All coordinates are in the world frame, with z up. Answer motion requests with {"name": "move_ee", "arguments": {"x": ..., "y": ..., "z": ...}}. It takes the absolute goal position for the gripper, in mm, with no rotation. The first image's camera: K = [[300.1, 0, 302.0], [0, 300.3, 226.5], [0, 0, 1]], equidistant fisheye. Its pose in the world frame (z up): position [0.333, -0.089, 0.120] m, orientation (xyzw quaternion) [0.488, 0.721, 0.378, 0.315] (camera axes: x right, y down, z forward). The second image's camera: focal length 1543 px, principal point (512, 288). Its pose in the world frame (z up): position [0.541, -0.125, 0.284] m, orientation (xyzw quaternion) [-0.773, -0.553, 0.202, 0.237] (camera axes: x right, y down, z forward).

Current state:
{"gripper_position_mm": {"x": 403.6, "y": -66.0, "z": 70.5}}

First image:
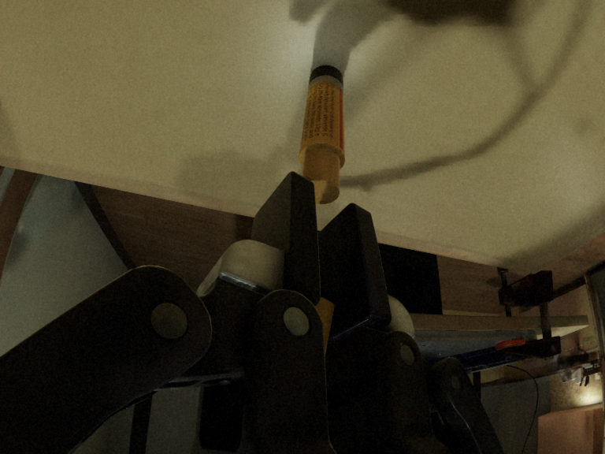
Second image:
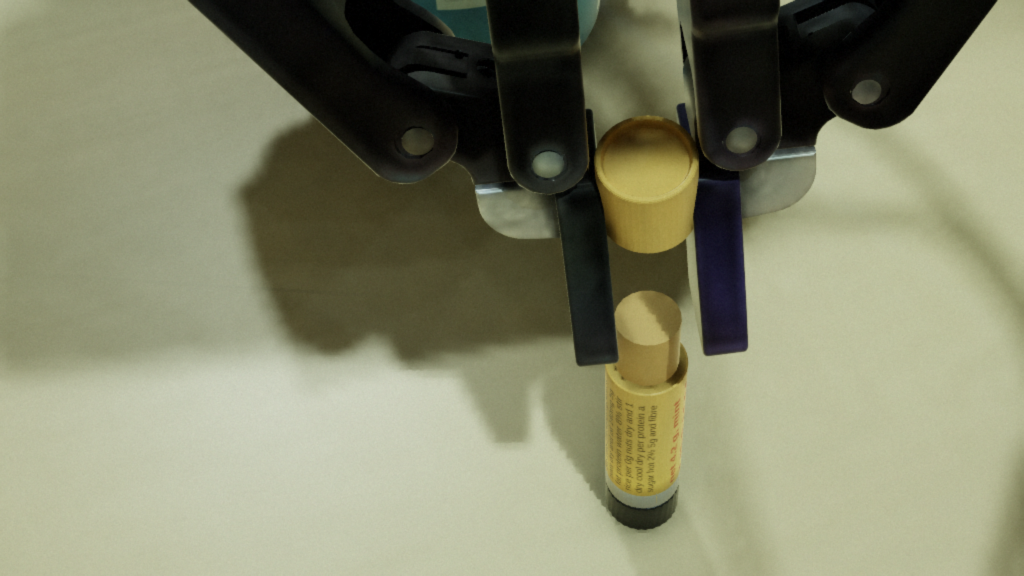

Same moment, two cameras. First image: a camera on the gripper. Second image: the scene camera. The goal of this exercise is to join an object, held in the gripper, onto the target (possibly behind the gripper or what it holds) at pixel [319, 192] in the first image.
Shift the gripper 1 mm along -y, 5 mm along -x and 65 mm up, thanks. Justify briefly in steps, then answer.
Now at {"x": 403.6, "y": -66.0, "z": 70.5}
Move by {"x": -5.0, "y": -1.0, "z": 65.0}
x: 403.6 - 5.0 = 398.6
y: -66.0 - 1.0 = -67.0
z: 70.5 + 65.0 = 135.5
So: {"name": "move_ee", "arguments": {"x": 398.6, "y": -67.0, "z": 135.5}}
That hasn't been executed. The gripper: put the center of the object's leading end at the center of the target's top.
{"name": "move_ee", "arguments": {"x": 401.6, "y": -64.6, "z": 38.5}}
